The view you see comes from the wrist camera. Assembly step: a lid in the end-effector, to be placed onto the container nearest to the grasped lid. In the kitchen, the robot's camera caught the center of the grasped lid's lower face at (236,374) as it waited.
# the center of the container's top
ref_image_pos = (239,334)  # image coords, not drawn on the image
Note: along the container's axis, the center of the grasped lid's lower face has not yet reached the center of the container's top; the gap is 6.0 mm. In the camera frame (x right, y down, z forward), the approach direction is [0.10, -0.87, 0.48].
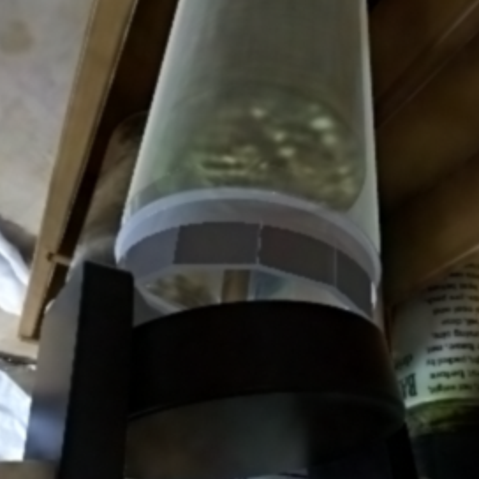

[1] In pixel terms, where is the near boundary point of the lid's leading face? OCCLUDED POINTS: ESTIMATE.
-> (243,297)

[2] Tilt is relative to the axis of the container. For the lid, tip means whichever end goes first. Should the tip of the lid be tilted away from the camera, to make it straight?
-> No

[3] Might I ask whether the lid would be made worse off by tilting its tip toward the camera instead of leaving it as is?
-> No

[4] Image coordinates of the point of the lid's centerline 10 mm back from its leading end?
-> (243,432)

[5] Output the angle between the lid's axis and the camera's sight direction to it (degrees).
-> 68°

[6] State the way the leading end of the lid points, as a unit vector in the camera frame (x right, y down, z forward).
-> [-0.11, -0.85, 0.51]

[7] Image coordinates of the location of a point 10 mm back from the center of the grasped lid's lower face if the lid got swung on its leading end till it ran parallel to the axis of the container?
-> (230,433)

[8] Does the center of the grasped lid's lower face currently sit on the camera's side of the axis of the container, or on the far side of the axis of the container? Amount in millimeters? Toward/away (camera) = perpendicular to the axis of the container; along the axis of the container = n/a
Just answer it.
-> far side, 3.6 mm

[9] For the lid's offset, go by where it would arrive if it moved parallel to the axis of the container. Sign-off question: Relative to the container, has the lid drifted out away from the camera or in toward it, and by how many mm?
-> Out away from the camera, 3.6 mm

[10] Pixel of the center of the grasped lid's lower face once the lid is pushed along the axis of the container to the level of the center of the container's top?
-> (239,343)
